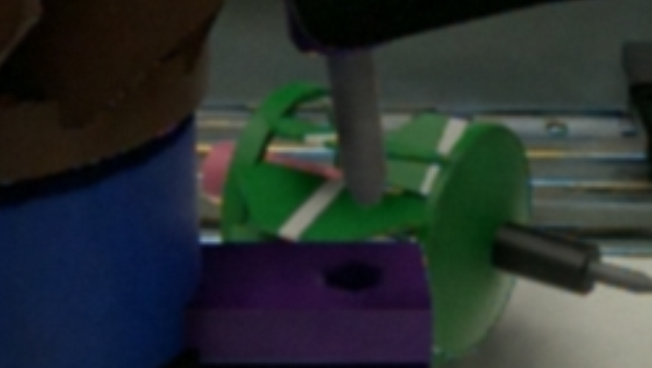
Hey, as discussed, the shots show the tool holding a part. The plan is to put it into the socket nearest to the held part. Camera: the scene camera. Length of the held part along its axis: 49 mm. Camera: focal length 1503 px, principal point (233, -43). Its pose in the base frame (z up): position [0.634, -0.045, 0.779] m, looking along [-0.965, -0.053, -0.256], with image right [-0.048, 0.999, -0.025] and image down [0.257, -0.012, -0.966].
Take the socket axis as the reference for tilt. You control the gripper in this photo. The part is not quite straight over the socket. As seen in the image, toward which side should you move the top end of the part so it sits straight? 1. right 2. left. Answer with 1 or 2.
1

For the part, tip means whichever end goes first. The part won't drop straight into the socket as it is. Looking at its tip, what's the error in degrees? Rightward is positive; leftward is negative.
+6.4°

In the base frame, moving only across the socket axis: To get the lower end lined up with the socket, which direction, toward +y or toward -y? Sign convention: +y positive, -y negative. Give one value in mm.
-2.2

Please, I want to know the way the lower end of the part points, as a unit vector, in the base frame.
[-0.10, 0.12, -0.99]

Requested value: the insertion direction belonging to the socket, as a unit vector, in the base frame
[0.00, 0.00, -1.00]

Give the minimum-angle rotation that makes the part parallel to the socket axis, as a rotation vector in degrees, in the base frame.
[-7, -6, 0]

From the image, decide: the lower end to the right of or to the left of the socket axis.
right

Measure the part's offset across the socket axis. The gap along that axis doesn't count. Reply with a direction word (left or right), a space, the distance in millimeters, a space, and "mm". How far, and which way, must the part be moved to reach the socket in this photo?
left 2.2 mm

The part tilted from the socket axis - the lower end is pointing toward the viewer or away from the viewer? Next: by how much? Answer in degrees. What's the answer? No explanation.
6.0° away

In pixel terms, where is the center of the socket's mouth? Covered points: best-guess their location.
(351, 273)

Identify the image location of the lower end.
(368, 201)

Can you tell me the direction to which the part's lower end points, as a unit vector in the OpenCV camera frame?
[0.14, 0.93, 0.34]

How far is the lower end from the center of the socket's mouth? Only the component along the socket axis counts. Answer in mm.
11.1 mm

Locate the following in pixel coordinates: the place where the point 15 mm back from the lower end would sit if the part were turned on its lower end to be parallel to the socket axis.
(368, 91)

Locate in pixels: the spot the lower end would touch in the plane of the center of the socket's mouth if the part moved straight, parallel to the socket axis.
(368, 279)
